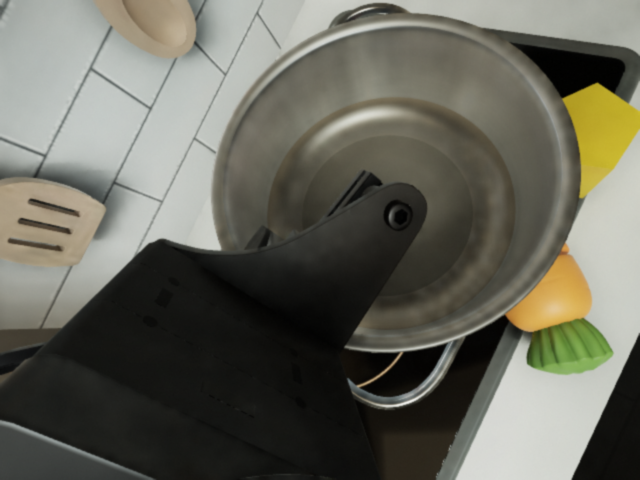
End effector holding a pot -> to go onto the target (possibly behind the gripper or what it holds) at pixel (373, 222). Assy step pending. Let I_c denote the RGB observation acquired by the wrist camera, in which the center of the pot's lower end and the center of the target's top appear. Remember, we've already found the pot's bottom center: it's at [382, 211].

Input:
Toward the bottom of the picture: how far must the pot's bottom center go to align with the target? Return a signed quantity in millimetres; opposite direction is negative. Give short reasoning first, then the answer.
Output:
Bottom at [382, 211], target at [373, 222]
Gap along the axis ≈ 48.1 mm
Pushed straight on, it lands at [398, 233]
Its miss has a component of 13.2 px toward the bottom of the picture
Scale that way ≈ 1.58 px/mm
Offset = 13.2 / 1.58 = 8.4 mm
Answer: -8.4

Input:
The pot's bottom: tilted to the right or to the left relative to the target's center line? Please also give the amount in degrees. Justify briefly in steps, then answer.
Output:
Bottom at [382, 211]
50 mm back along its center line: [374, 167]
If it were straight, that would be at [354, 173]
The difference has a component of 20.3 px to the right
At about 2.84 px/mm, that's 20.3 / 2.84 = 7.1 mm
Its rear end leans asin(7.1 / 50) = 8° that way, so its bottom points to the left
Answer: left, 8°
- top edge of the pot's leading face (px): [379, 122]
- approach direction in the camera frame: [0.36, 0.19, 0.91]
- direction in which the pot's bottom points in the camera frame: [0.23, 0.23, 0.95]
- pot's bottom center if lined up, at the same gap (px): [351, 199]
